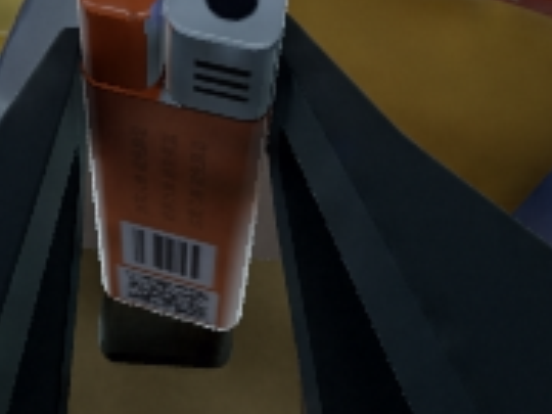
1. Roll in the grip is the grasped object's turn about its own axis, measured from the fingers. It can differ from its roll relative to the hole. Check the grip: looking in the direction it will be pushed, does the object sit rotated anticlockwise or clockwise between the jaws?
It sits rotated clockwise between the jaws.

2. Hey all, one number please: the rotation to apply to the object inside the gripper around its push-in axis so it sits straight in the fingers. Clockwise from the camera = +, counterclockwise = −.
-15°

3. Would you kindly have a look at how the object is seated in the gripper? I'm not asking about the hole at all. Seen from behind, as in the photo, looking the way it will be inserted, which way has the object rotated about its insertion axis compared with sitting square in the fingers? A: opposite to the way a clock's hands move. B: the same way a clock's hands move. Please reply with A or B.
B

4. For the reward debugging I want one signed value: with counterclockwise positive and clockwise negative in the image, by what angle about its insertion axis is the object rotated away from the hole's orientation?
-13°

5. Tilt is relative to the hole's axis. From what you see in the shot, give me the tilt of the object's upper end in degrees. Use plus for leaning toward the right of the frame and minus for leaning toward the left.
-4°

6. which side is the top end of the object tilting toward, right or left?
left

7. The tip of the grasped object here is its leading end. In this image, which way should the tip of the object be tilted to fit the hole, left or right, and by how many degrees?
Left, 4 degrees
